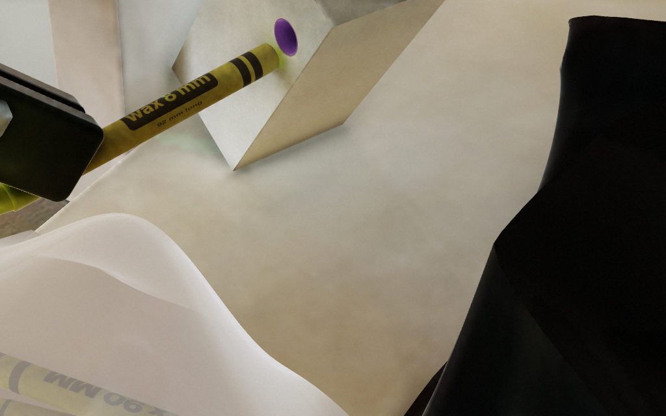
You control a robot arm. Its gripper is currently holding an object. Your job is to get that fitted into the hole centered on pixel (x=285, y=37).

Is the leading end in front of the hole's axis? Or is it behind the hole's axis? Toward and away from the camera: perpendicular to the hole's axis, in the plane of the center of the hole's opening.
Behind
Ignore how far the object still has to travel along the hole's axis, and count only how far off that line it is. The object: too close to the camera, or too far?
Too far
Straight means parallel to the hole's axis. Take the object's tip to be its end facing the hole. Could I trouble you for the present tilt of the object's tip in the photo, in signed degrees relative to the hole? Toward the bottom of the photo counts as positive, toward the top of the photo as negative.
-6.9°
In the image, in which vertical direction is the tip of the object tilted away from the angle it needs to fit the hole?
Up
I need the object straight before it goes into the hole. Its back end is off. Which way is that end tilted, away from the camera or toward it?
Away from the camera.
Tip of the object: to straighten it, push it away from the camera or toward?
Away
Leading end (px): [271, 55]
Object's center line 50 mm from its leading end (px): [118, 137]
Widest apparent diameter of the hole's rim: 37 px
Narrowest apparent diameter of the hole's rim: 19 px
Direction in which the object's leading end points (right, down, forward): [0.76, -0.48, 0.44]
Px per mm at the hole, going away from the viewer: 2.0
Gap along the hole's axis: 0.9 mm
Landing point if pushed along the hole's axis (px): [273, 54]
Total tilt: 7.5 degrees
